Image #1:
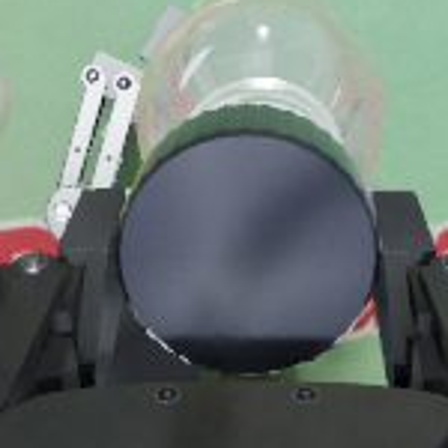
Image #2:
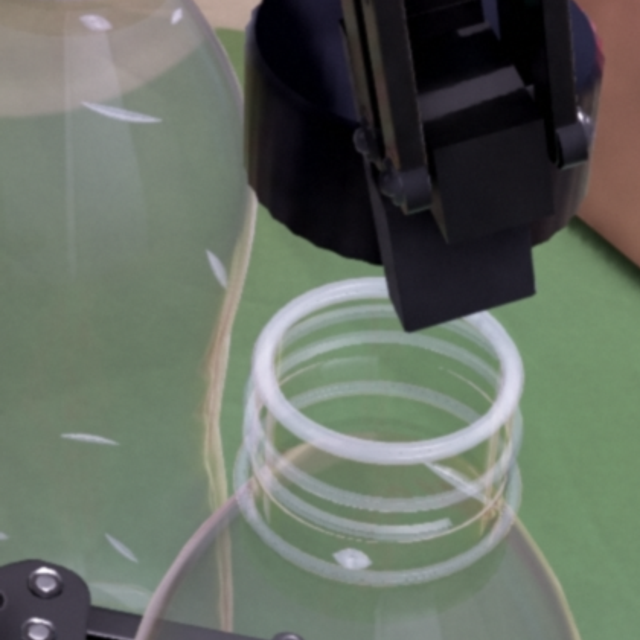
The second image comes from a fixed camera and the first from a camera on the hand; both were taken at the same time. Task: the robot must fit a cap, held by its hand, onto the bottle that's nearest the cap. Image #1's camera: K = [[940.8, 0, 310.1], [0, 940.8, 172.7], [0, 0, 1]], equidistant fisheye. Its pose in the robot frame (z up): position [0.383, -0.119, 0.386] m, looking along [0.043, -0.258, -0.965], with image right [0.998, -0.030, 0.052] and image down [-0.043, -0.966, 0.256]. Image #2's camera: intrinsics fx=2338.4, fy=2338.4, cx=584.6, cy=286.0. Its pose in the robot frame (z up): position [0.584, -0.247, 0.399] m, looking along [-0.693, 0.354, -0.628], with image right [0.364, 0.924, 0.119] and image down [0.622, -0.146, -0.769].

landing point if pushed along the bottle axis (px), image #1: (250, 176)
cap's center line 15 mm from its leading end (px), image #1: (247, 253)
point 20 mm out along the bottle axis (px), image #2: (400, 233)
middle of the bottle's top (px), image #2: (389, 360)
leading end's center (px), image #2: (417, 161)
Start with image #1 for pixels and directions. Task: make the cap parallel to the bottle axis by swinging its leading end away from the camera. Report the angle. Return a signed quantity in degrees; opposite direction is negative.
1
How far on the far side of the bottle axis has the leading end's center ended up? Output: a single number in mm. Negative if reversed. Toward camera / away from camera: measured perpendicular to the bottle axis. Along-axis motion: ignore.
-2
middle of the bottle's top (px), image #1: (260, 186)
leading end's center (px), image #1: (249, 221)
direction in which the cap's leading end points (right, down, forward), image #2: [-0.10, 0.77, 0.63]
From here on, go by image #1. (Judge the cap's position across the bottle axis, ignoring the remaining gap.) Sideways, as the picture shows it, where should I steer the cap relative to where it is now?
Further right
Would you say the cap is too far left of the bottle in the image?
Yes
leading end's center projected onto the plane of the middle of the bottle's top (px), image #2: (400, 348)
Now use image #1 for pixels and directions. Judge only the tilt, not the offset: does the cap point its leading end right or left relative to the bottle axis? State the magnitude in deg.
0 degrees
